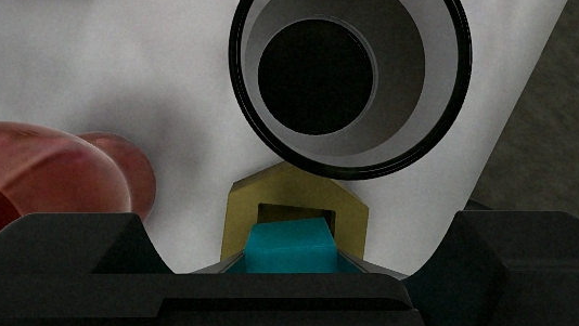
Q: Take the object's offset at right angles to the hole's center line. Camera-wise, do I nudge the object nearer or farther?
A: nearer
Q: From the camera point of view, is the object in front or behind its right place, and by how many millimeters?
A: Behind, 4.5 mm
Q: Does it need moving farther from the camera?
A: No.
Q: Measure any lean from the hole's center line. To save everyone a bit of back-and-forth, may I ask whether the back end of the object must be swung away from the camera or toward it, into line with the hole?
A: Away
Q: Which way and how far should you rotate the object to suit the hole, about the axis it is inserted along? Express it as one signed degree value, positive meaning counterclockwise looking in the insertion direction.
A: -12°
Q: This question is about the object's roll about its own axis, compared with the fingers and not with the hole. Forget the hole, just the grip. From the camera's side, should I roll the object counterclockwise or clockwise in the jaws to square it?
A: clockwise
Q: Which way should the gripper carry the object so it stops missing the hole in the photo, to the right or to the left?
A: It should carry it to the right.
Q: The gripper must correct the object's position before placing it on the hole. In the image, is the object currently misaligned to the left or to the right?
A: To the left
